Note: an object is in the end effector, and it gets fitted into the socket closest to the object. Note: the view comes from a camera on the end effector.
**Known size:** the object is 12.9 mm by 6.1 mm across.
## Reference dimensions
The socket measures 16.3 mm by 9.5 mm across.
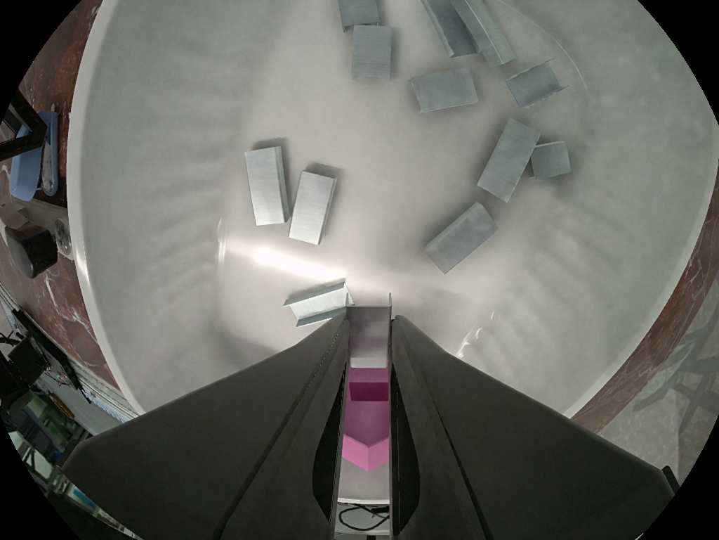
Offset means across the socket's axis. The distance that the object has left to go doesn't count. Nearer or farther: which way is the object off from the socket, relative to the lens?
Farther
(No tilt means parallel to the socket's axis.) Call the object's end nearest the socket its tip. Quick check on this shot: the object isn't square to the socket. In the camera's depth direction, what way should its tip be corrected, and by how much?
Toward the camera, 7°
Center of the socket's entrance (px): (369,391)
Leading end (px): (369,361)
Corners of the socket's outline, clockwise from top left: (349,382), (389,382), (390,401), (347,400)
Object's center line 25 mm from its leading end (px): (368,309)
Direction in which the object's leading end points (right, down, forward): [0.03, 0.83, 0.55]
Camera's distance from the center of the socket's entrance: 10.7 cm
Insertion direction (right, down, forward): [0.03, 0.89, 0.45]
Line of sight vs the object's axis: 37°
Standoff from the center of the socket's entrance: 15 mm
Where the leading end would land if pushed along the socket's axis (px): (369,387)
